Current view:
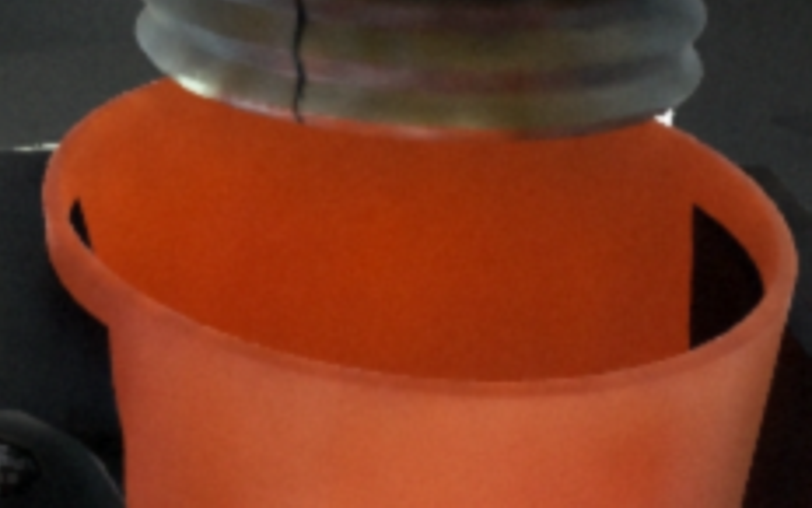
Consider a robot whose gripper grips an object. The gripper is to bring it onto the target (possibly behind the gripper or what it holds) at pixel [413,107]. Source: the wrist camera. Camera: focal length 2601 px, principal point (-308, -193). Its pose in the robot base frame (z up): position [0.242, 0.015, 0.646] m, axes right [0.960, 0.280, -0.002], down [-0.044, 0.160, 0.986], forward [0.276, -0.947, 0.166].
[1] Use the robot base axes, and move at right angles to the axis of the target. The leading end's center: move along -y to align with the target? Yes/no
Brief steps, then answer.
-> Move right ≈ 0.0 mm, along [0.85, 0.53, 0.00]
Move farther from the camera ≈ 3.1 mm, along [0.53, -0.85, 0.00]
y: 0.0 × 0.53 + 3.1 × -0.85 = -2.6 mm
=> yes
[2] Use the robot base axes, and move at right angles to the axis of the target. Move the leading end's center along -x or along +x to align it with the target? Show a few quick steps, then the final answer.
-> Move right ≈ 0.0 mm, along [0.85, 0.53, 0.00]
Move farther from the camera ≈ 3.1 mm, along [0.53, -0.85, 0.00]
x: 0.0 × 0.85 + 3.1 × 0.53 = 1.6 mm
=> +x
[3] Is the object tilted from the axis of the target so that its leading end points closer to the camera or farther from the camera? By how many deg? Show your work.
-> Leading end at (408, 192)
10 mm back along its center line: (398, 352)
If it were straight, that would be at (400, 363)
The difference has a component of 9.0 px farther from the camera
At about 6.35 px/mm, that's 9.0 / 6.35 = 1.4 mm
Its rear end leans asin(1.4 / 10) = 8° that way, so its leading end points closer to the camera
=> closer, 8°
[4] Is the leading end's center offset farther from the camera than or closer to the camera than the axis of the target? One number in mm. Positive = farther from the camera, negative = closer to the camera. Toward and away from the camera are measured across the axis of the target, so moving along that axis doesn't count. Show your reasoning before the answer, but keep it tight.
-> Leading end at (408, 192), target at (413, 107)
Gap along the axis ≈ 4.0 mm
Pushed straight on, it lands at (412, 123)
Its miss has a component of 15.2 px closer to the camera
Scale that way ≈ 4.84 px/mm
Offset = 15.2 / 4.84 = 3.1 mm
=> -3.1
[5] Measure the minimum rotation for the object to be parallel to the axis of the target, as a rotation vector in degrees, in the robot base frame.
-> [-7, -4, 0]
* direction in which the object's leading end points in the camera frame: [-0.03, -0.95, -0.30]
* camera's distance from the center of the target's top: 15.4 cm
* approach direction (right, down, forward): [0.00, -0.99, -0.17]
